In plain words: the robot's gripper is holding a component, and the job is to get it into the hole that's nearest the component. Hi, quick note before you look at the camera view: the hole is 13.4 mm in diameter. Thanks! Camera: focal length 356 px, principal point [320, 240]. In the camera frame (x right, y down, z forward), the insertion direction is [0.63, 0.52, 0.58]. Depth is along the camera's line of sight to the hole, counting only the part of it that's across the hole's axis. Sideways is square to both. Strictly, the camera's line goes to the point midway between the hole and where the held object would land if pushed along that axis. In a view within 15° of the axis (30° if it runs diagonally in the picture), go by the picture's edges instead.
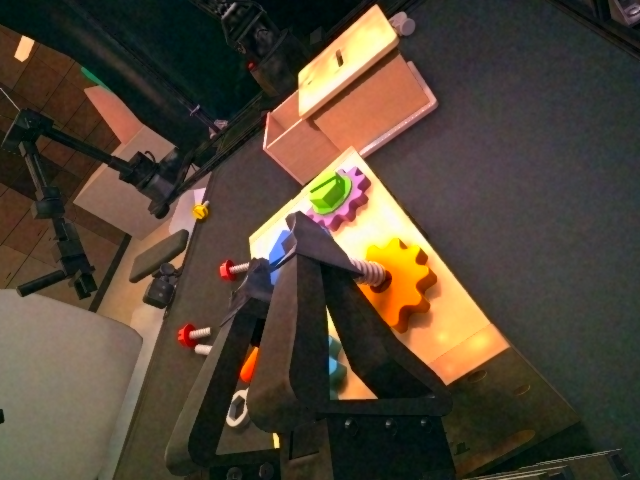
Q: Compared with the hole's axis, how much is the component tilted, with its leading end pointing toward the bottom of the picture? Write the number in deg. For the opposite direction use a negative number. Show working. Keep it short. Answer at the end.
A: Leading end at [378, 273]
10 mm back along its center line: [365, 271]
If it were straight, that would be at [367, 264]
The difference has a component of 6.8 px toward the bottom of the picture
At about 2.0 px/mm, that's 6.8 / 2.0 = 3.4 mm
Its back end leans asin(3.4 / 10) = 20° that way, so its leading end points toward the top of the picture
Final answer: -20
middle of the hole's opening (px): [380, 281]
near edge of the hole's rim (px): [387, 287]
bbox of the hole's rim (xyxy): [369, 269, 391, 293]
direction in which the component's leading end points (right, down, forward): [0.75, 0.17, 0.64]
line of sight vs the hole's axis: 43°
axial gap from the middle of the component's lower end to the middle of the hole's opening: 3.9 mm
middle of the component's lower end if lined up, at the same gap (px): [376, 277]
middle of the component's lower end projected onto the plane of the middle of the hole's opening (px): [382, 277]
